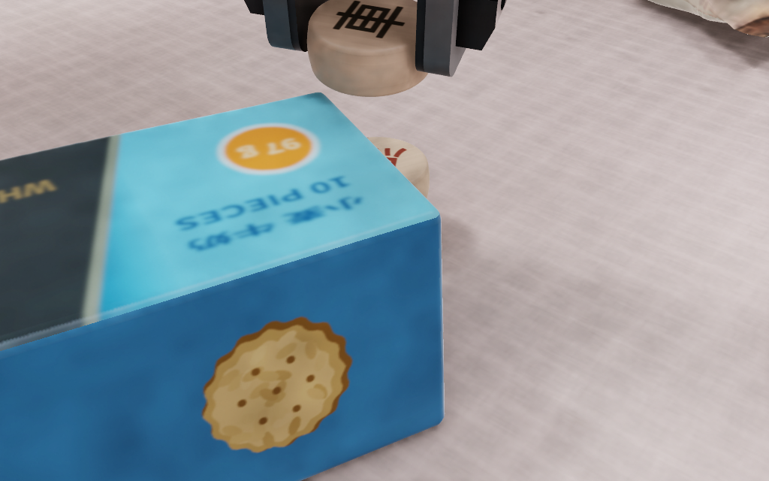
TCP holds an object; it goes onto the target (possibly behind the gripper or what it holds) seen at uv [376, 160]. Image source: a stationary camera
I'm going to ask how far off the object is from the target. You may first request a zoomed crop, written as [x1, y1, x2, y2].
[230, 0, 570, 340]
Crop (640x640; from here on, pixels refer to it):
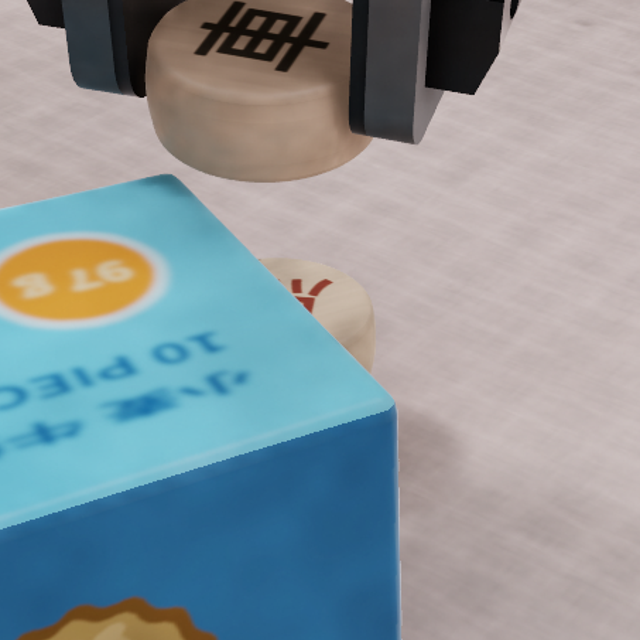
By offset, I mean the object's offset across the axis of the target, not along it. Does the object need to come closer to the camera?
No.
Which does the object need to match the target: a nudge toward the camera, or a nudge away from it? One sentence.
It needs a nudge away from the camera.
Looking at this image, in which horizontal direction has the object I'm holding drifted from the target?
To the left.
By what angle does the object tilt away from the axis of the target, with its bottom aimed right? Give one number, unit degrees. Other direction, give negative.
+0.8
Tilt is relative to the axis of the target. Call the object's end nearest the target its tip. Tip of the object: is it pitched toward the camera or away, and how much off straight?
Away, 6.5°
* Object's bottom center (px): (266, 123)
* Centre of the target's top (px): (276, 302)
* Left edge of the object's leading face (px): (152, 124)
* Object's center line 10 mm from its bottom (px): (264, 39)
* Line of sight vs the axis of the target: 58.9 degrees
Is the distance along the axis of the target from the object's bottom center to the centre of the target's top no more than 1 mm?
No
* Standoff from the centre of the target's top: 30.1 mm
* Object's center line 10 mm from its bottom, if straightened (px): (266, 34)
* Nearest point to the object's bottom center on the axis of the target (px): (277, 75)
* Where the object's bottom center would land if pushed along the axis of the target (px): (266, 358)
